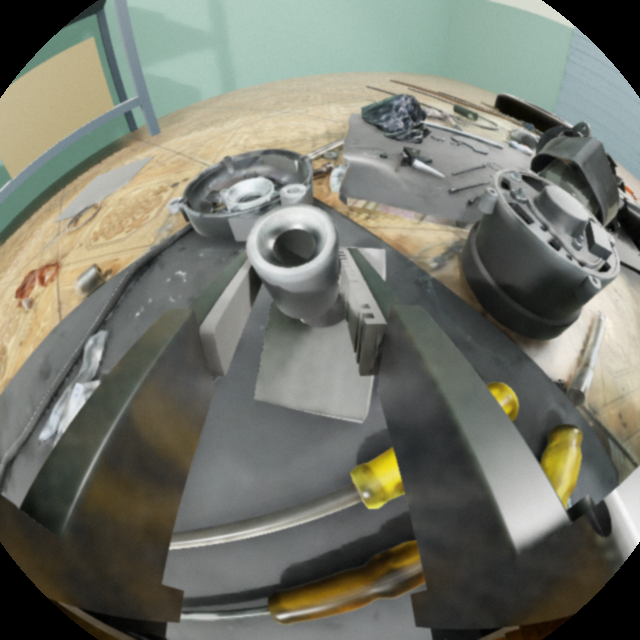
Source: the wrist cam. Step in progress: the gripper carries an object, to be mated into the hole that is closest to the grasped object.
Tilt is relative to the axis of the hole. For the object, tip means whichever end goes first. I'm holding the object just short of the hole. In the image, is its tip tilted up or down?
Down

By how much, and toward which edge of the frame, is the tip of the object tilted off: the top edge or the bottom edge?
3° toward the bottom edge

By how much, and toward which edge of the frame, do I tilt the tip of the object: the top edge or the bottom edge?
3° toward the top edge

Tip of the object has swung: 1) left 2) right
1

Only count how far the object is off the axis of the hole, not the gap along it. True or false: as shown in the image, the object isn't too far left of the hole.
False

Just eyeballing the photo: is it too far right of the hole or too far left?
It's too far left.

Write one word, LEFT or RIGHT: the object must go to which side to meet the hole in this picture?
RIGHT
